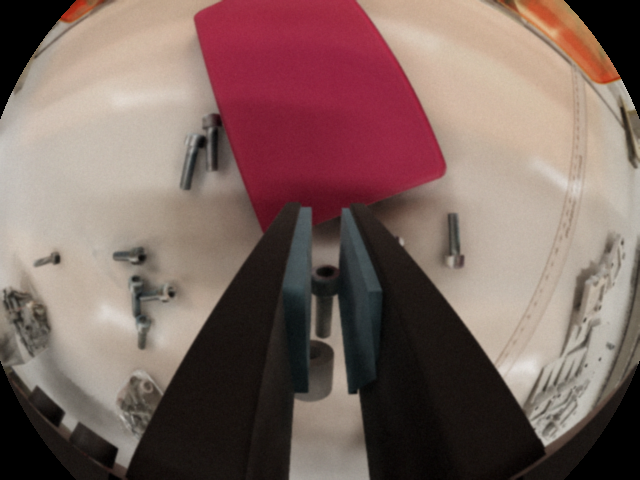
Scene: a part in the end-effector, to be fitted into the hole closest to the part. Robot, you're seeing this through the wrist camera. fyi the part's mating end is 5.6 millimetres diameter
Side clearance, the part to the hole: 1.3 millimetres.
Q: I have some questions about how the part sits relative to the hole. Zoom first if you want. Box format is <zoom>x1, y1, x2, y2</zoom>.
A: <zoom>250, 220, 420, 390</zoom>
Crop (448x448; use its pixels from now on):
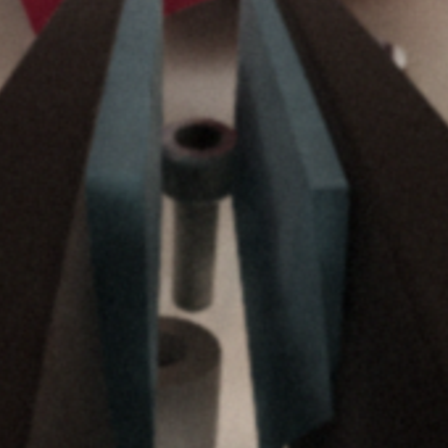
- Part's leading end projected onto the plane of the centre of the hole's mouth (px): (192, 316)
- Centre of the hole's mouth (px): (156, 348)
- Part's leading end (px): (192, 300)
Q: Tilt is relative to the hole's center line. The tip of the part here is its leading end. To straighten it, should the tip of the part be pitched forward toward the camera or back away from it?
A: The tip should be pitched forward toward the camera.
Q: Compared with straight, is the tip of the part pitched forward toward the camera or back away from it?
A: The tip is pitched back away from the camera.
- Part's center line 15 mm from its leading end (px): (195, 214)
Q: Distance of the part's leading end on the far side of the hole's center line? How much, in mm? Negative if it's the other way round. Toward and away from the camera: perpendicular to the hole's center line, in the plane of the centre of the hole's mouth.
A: +8
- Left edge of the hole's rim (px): (123, 347)
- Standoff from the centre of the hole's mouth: 3 mm
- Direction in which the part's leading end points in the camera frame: [-0.02, 0.92, 0.40]
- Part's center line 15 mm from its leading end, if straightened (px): (195, 197)
